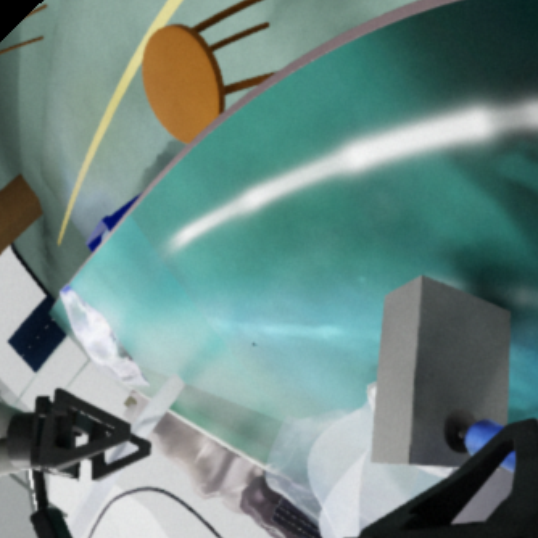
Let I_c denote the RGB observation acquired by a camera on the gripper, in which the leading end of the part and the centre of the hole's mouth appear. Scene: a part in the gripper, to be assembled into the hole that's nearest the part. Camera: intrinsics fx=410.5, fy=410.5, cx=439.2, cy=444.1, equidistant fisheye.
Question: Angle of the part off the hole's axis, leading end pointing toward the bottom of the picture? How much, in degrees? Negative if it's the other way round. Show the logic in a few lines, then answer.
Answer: Leading end at (461, 433)
20 mm back along its center line: (484, 440)
If it were straight, that would be at (489, 432)
The difference has a component of 7.1 px toward the bottom of the picture
At about 2.09 px/mm, that's 7.1 / 2.09 = 3.4 mm
Its back end leans asin(3.4 / 20) = 10° that way, so its leading end points toward the top of the picture
So: -10
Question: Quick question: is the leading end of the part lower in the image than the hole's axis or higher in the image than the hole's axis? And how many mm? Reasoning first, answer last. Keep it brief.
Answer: Leading end at (461, 433), hole at (461, 430)
Gap along the axis ≈ 2.5 mm
Pushed straight in, it lands at (458, 434)
Its miss has a component of 3.3 px toward the bottom of the picture
Scale that way ≈ 1.91 px/mm
Offset = 3.3 / 1.91 = 1.7 mm
So: 1.7 mm lower
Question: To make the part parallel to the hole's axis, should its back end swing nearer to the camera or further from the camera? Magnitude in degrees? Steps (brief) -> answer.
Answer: Leading end at (461, 433)
20 mm back along its center line: (484, 440)
If it were straight, that would be at (489, 432)
The difference has a component of 4.8 px nearer to the camera
At about 1.47 px/mm, that's 4.8 / 1.47 = 3.3 mm
Its back end leans asin(3.3 / 20) = 9° that way, so its leading end points further from the camera
So: 9 degrees further
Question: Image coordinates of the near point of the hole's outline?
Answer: (443, 431)
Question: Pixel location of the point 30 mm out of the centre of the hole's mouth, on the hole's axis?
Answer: (503, 428)
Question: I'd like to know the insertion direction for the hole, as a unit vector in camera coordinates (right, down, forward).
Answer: [-0.63, 0.01, 0.78]
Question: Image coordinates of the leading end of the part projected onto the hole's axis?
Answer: (464, 430)
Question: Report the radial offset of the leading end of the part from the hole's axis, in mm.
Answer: 2.8
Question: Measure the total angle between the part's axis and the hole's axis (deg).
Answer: 14
